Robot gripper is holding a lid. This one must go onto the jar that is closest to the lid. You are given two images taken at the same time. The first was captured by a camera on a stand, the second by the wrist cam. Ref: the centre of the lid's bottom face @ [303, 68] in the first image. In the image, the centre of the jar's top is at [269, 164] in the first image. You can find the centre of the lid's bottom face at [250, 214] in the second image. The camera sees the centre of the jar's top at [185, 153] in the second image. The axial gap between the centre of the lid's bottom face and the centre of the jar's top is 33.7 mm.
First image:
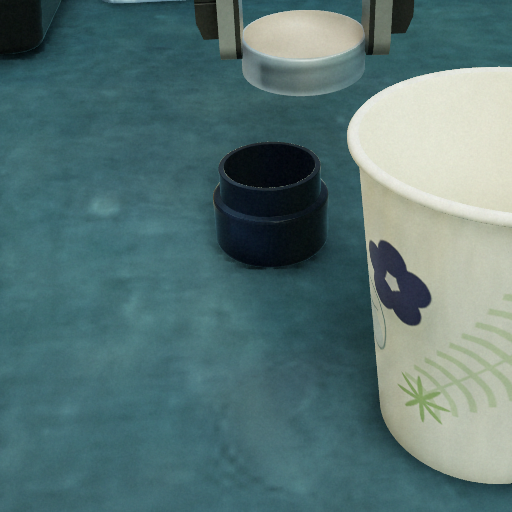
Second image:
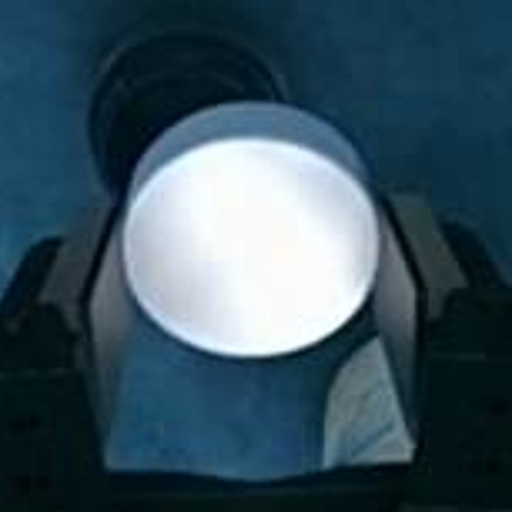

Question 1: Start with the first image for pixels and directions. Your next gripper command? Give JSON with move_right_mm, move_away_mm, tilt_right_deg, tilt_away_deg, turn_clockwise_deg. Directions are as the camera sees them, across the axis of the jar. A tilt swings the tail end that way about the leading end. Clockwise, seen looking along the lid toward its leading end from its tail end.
{"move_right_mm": -12.4, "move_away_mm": -2.9, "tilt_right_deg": 0, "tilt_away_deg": 4, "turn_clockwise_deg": 0}
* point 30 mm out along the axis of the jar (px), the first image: [266, 83]
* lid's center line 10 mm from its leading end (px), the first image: [303, 39]
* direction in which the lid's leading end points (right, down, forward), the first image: [0.05, 0.78, 0.63]
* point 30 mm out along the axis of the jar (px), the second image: [176, 222]
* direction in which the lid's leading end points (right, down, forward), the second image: [0.01, -0.35, 0.94]
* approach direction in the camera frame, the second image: [0.02, -0.29, 0.96]
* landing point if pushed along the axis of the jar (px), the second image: [248, 137]
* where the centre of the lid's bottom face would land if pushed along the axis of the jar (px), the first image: [304, 159]
